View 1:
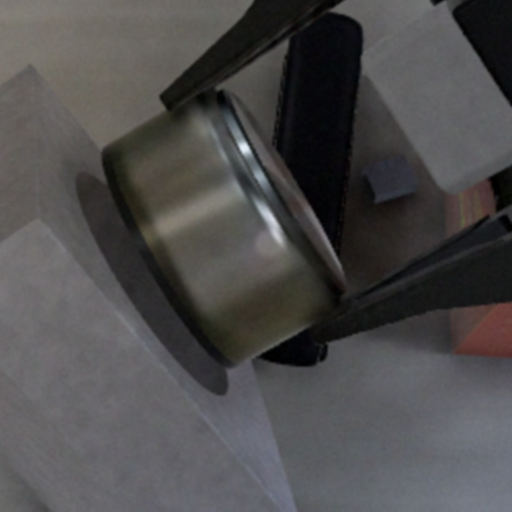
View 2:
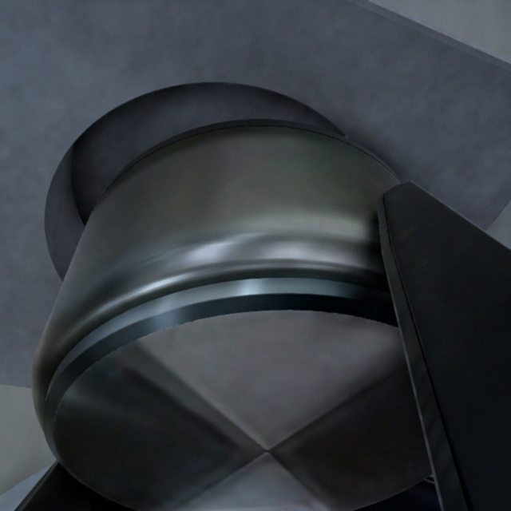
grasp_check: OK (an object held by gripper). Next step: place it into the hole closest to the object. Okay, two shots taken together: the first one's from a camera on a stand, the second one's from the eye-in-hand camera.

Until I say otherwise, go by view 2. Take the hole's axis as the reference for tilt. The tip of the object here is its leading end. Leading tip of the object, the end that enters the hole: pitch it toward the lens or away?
Away
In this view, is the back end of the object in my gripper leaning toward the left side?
Yes
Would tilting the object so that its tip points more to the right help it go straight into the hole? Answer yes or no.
no
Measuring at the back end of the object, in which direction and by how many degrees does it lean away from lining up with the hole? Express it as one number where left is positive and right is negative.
+2.5°
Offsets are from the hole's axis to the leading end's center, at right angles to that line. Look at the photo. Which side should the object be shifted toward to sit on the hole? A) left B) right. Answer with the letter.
A
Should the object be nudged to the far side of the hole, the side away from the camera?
No
